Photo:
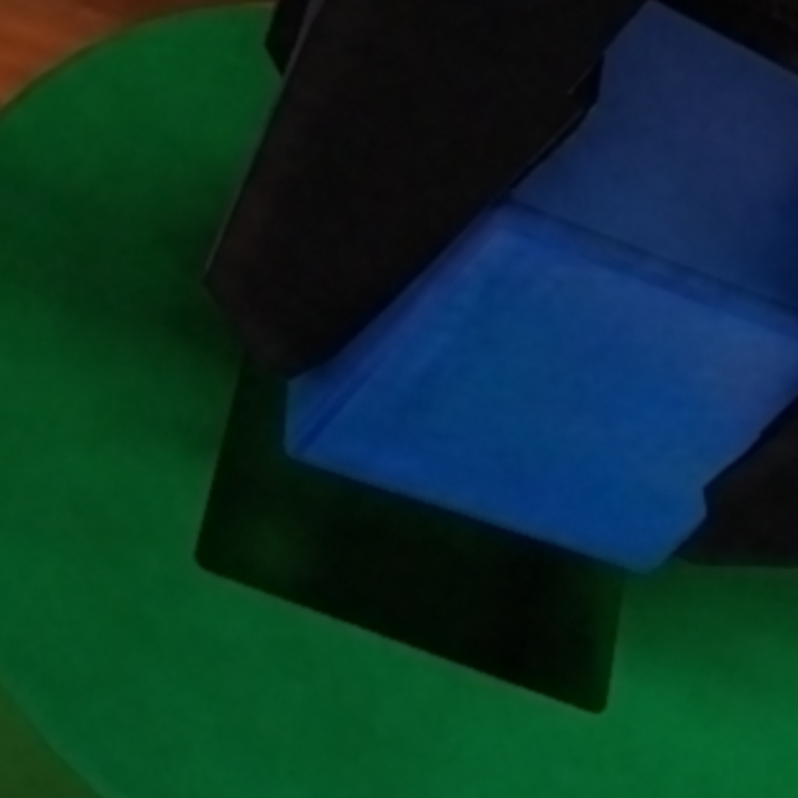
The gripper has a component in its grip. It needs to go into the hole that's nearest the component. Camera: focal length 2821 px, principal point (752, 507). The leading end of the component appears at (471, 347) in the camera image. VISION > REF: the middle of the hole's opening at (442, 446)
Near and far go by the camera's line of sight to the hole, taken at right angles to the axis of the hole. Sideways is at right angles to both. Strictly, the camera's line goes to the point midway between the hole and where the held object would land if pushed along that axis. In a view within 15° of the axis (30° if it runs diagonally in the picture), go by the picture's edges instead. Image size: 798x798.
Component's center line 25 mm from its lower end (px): (658, 140)
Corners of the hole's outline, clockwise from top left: (286, 185), (658, 344), (604, 717), (191, 565)
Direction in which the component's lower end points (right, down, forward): [-0.56, 0.50, 0.66]
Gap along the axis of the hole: 6 mm
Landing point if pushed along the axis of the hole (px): (435, 388)
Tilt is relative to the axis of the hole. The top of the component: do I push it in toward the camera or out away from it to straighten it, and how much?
In toward the camera, 6 degrees
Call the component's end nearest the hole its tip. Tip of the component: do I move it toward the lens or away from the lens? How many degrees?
Away from the lens, 6°
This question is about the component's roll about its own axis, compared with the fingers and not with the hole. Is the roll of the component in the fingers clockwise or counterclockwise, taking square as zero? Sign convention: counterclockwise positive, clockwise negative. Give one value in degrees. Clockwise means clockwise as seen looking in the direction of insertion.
6
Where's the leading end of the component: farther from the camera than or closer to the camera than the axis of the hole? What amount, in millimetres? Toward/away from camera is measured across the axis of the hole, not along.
Farther, 4 mm
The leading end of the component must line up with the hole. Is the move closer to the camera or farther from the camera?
Closer
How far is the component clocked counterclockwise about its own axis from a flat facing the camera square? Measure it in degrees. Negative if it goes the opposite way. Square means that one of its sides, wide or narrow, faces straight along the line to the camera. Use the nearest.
31
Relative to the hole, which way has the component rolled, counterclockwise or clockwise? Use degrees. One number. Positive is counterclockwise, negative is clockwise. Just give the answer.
7
